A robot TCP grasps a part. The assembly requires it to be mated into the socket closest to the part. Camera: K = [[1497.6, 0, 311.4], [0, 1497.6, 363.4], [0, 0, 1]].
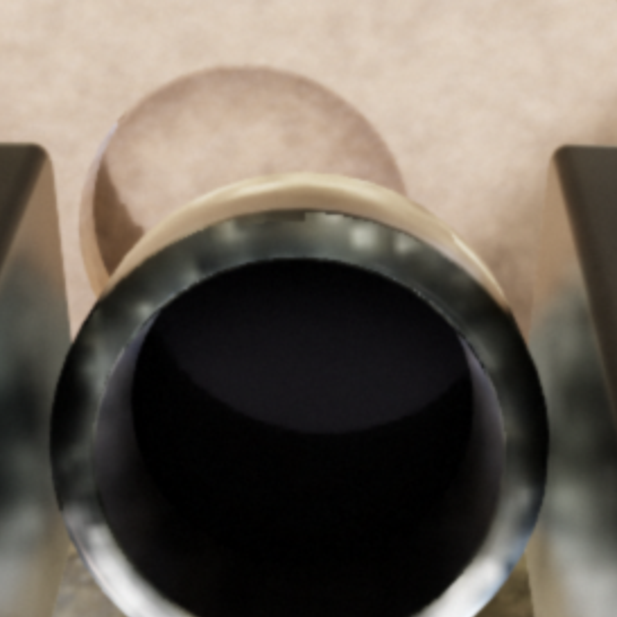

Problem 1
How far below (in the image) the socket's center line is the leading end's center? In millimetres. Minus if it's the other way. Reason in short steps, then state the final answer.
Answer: Leading end at [303, 389], socket at [244, 233]
Gap along the axis ≈ 31.6 mm
Pushed straight in, it lands at [315, 258]
Its miss has a component of 24.6 px toward the bottom of the picture
Scale that way ≈ 13.19 px/mm
Offset = 24.6 / 13.19 = 1.9 mm
So: 1.9
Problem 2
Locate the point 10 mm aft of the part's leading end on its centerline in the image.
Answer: [299, 453]
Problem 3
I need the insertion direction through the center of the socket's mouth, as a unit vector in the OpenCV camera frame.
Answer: [0.02, -0.29, 0.96]
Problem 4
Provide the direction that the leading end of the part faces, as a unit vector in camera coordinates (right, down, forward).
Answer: [0.01, -0.29, 0.96]
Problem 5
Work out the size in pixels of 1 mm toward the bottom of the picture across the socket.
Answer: 13.3
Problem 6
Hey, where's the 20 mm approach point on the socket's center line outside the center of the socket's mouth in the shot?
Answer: [223, 301]
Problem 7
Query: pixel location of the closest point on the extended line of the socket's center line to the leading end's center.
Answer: [206, 356]
